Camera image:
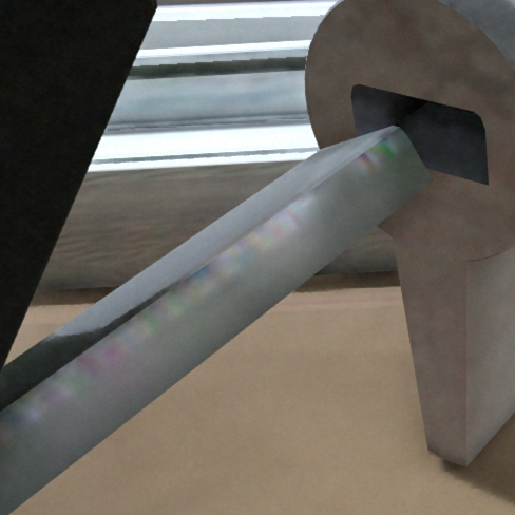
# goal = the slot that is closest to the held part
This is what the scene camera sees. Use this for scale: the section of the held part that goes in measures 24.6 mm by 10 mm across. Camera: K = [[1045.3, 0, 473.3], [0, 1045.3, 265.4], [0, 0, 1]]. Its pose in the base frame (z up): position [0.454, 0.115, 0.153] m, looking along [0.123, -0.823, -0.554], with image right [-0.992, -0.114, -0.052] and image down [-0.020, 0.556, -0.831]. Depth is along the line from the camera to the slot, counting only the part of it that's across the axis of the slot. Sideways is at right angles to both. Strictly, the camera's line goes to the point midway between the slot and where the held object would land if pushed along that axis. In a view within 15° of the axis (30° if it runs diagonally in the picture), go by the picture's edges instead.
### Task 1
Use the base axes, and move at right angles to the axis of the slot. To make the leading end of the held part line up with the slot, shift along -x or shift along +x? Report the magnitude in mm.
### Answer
-x, 0.3 mm
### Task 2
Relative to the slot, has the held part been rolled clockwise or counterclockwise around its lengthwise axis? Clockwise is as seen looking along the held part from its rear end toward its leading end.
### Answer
counterclockwise
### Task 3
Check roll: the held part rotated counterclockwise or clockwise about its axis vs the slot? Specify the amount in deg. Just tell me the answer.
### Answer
counterclockwise, 28 deg
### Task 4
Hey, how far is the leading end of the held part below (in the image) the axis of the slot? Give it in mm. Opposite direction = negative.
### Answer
0.0
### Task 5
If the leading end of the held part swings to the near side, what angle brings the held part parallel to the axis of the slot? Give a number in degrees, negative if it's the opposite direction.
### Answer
-7
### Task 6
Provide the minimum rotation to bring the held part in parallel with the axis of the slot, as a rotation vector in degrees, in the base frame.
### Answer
[5, -2, 5]
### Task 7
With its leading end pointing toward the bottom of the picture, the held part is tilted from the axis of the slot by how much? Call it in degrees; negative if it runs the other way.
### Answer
-1
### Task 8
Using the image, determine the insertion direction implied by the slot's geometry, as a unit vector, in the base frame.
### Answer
[-0.44, -0.90, 0.00]
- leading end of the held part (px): (371, 165)
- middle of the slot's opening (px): (417, 132)
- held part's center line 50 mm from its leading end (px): (117, 350)
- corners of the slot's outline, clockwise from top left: (349, 81), (485, 114), (488, 185), (357, 148)
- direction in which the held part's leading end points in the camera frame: [0.60, -0.54, 0.59]
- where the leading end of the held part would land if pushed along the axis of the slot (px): (416, 133)
